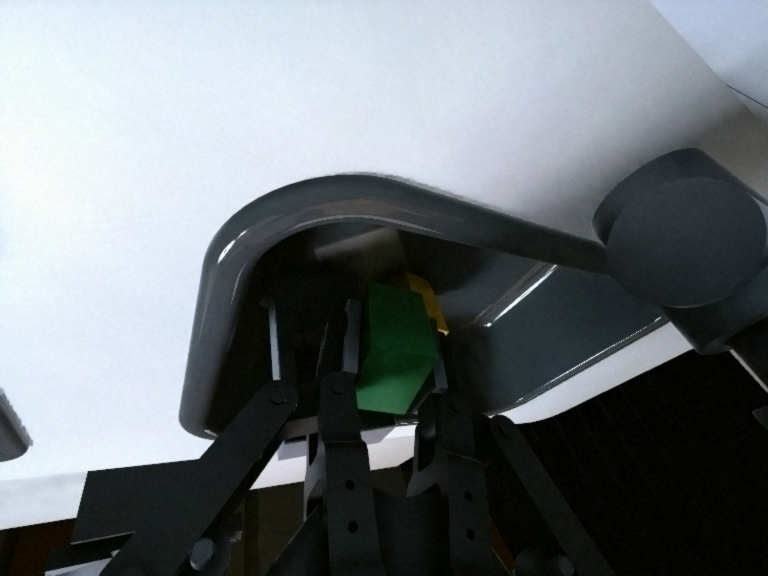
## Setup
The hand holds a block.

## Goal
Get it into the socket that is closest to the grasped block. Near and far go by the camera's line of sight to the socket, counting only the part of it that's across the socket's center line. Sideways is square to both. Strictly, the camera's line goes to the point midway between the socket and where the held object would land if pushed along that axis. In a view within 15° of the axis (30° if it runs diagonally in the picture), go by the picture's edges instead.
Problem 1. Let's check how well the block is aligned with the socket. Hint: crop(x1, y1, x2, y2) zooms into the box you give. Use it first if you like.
crop(300, 270, 550, 520)
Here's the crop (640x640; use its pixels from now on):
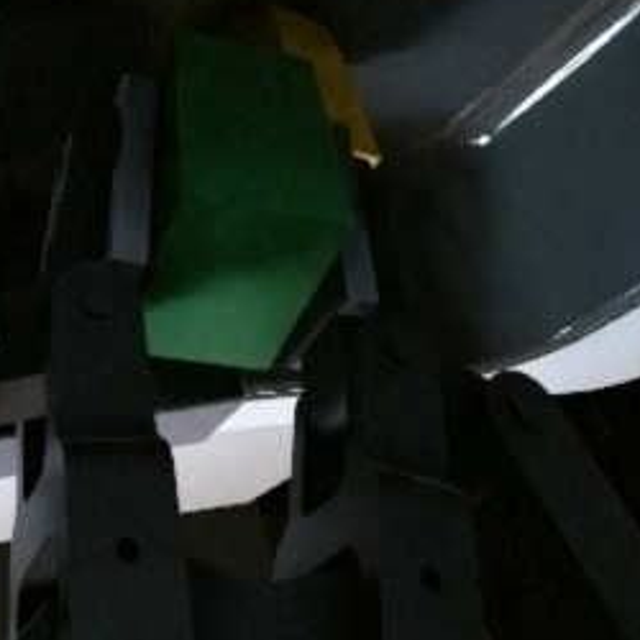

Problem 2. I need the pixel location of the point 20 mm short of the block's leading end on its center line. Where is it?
(222, 190)

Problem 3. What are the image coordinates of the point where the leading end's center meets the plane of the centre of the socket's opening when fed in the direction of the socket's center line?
(173, 285)

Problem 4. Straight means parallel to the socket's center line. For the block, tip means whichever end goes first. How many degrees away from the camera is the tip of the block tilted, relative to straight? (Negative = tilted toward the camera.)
-11°

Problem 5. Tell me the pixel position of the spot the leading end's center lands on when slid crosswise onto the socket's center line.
(81, 235)

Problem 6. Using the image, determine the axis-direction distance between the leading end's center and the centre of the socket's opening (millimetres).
8.1

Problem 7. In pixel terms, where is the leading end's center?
(186, 266)

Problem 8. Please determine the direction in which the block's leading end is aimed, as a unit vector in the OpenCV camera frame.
[-0.32, 0.77, 0.56]

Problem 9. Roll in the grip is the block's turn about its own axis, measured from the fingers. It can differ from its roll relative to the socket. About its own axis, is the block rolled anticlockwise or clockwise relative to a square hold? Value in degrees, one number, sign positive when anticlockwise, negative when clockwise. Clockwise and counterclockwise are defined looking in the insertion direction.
1

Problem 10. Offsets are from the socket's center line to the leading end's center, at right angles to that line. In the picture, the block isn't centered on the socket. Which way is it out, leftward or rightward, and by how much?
Rightward, 18.9 mm

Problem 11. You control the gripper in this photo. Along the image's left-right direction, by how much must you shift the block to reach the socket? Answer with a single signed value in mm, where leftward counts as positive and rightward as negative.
+18.9 mm

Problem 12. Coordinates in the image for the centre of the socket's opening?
(71, 256)

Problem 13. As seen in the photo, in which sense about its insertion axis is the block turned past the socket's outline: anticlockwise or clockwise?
clockwise

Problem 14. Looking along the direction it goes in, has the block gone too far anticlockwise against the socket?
No

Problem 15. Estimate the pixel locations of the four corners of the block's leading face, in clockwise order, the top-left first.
(116, 175), (243, 198), (267, 371), (113, 352)

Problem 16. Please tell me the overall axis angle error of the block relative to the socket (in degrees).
12
